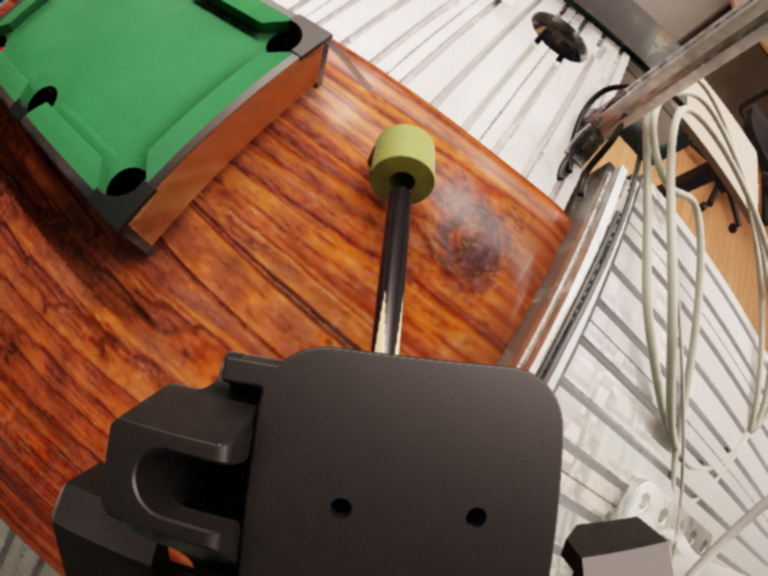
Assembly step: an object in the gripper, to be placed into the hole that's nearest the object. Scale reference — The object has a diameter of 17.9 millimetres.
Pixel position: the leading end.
(400,192)

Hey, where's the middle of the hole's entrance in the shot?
(402,181)

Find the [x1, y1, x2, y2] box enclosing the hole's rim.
[389, 171, 415, 191]

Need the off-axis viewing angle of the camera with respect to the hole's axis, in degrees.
40°

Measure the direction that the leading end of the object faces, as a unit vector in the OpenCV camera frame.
[0.09, -0.81, 0.58]

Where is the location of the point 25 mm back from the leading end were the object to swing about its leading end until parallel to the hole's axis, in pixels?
(398,215)

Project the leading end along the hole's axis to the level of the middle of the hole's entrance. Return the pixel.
(400,184)

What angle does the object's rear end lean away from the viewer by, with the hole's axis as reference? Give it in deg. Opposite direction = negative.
-1

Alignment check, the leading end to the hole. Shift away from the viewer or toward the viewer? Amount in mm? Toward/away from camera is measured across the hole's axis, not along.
toward, 2.9 mm

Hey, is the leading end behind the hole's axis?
yes
